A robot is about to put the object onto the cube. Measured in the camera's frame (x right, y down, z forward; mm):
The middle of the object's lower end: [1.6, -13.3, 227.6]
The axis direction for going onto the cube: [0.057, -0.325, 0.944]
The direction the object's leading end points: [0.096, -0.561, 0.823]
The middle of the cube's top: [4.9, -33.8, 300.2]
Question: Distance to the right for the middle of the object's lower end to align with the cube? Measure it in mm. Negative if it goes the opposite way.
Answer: -1
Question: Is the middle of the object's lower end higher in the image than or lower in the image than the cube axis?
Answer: higher
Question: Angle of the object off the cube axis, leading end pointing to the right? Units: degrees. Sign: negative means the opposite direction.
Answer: +2
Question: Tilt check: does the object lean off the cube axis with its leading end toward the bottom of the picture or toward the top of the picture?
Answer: up
